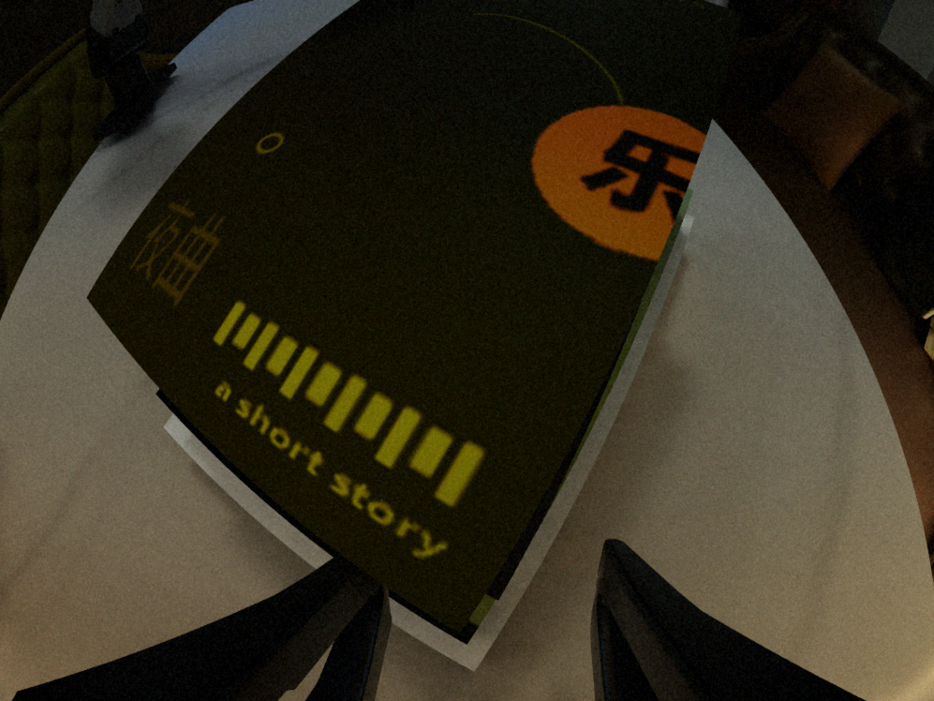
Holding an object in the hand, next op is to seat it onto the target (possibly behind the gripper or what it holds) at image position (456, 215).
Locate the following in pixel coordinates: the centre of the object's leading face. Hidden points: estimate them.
[448, 158]

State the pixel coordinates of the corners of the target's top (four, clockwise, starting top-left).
[143, 346], [441, 75], [692, 155], [499, 602]

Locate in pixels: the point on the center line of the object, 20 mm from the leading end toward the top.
[436, 113]

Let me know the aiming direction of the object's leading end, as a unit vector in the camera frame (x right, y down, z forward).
[0.14, 0.33, 0.94]

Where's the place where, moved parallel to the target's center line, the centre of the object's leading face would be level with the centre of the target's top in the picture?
[451, 215]

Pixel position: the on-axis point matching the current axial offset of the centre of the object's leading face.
[454, 157]

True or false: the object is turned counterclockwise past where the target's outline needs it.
False

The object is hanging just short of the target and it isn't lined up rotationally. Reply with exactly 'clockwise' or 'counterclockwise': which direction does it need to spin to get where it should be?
counterclockwise

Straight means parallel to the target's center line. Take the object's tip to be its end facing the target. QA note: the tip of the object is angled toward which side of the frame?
Right

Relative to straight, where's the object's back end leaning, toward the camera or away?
It's leaning toward the camera.
